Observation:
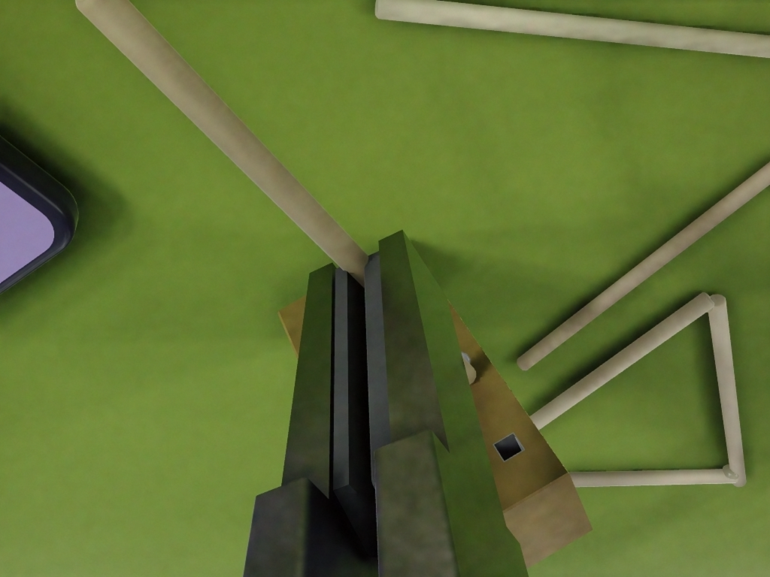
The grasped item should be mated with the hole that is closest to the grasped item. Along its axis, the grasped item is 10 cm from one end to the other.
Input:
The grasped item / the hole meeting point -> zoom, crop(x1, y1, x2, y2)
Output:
crop(410, 330, 510, 430)
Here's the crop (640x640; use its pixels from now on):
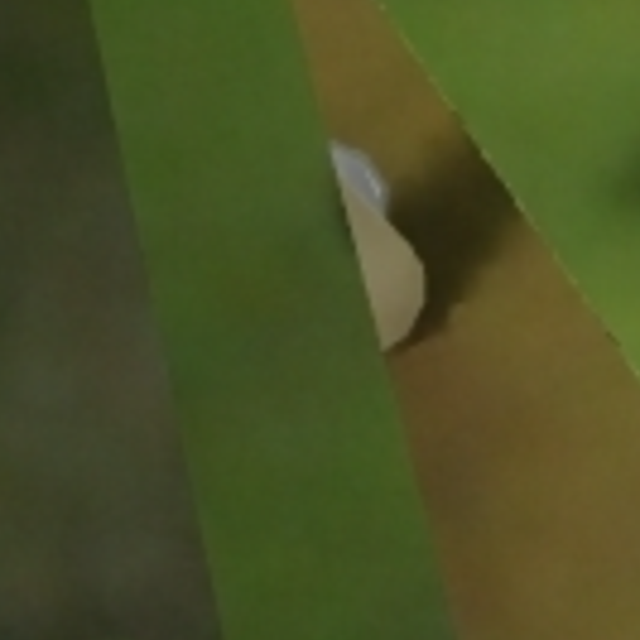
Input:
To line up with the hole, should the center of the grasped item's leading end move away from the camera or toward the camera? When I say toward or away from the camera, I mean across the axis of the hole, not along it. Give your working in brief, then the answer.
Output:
Leading end at (366, 301), hole at (291, 220)
Gap along the axis ≈ 0.7 mm
Pushed straight in, it lands at (373, 314)
Its miss has a component of 120.3 px toward the camera
Scale that way ≈ 25.76 px/mm
Offset = 120.3 / 25.76 = 4.7 mm
Final answer: away
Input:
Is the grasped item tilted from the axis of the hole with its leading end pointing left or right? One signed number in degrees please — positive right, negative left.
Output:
+9
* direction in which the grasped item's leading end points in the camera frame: [0.44, 0.46, 0.77]
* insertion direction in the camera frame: [0.36, 0.64, 0.68]
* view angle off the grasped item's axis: 31°
